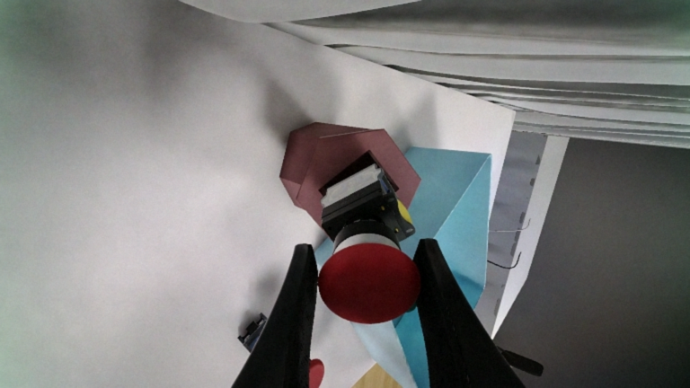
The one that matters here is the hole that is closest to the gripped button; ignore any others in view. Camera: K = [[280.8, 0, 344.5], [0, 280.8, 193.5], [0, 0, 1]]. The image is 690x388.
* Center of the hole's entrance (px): (359, 189)
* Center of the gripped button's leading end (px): (362, 194)
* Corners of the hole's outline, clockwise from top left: (317, 189), (369, 149), (399, 189), (349, 227)
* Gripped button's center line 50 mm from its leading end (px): (365, 247)
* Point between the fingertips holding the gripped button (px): (367, 251)
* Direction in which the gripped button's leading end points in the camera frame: [0.02, -0.47, 0.88]
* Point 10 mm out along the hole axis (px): (360, 192)
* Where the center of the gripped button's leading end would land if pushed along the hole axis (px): (359, 189)
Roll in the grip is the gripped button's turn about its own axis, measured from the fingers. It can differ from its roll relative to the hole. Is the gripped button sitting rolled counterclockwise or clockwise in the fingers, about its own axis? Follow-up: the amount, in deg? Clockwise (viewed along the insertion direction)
Counterclockwise, 27°
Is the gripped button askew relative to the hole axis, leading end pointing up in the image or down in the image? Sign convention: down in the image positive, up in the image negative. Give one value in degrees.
-16
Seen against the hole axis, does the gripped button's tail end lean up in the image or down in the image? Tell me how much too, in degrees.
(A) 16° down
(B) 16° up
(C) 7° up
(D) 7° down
A
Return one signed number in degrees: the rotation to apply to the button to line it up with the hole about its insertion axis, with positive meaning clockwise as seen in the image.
-7
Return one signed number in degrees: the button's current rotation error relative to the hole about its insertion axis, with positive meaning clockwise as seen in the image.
7
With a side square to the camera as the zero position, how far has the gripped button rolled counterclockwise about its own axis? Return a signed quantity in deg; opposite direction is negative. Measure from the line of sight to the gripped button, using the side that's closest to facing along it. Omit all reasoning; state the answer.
26
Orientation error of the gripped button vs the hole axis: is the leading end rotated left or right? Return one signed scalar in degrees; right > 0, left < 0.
4
